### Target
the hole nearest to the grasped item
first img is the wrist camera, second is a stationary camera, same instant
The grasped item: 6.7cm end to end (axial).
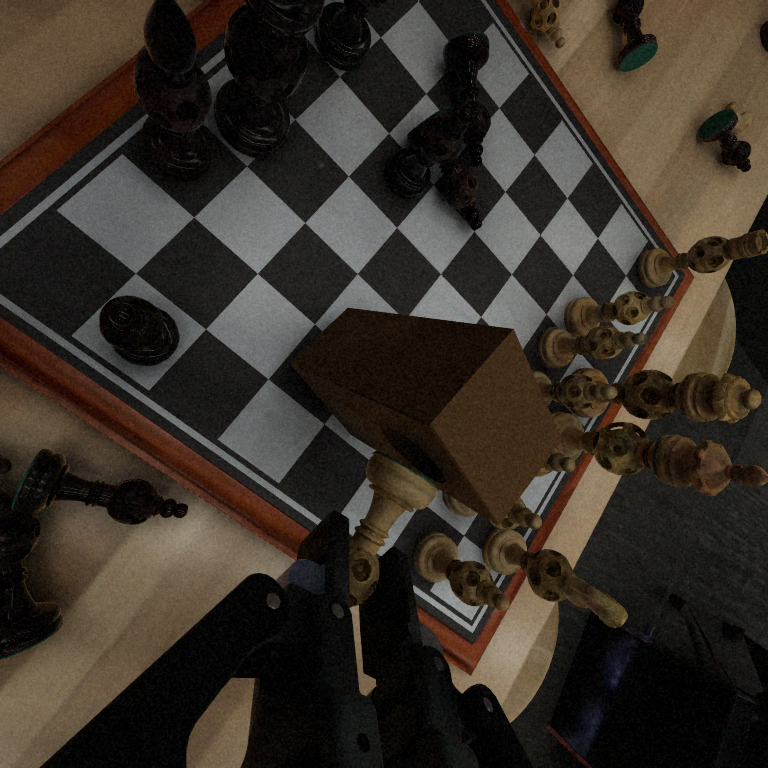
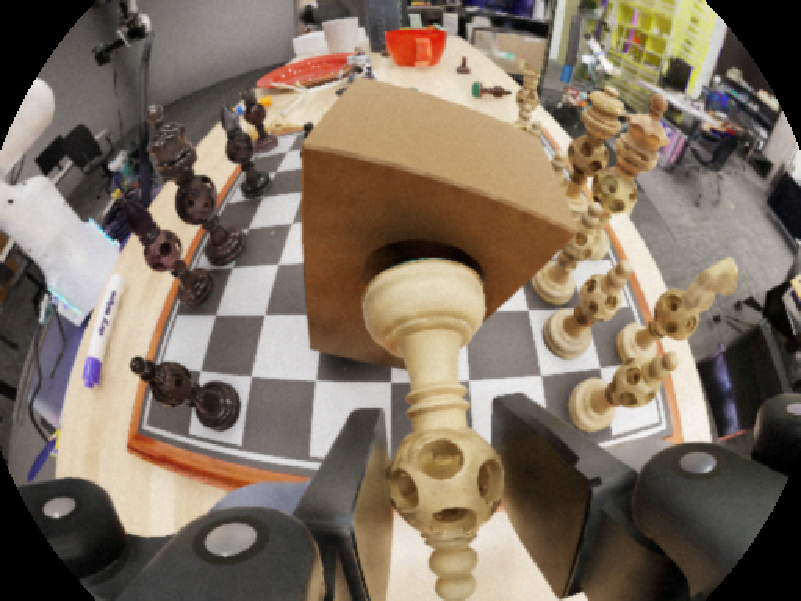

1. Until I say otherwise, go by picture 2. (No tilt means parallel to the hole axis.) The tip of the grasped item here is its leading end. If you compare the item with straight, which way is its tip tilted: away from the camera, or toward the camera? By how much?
Away from the camera, 3 degrees
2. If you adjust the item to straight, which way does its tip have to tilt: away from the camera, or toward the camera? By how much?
Toward the camera, 3 degrees
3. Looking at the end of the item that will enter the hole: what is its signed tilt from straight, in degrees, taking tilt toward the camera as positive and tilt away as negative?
-3°
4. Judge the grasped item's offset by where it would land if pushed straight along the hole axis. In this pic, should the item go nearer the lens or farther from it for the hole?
Farther
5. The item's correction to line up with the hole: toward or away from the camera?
Away
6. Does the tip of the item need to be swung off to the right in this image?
Yes.
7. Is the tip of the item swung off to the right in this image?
No.
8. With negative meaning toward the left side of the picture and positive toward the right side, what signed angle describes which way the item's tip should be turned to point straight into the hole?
+12°
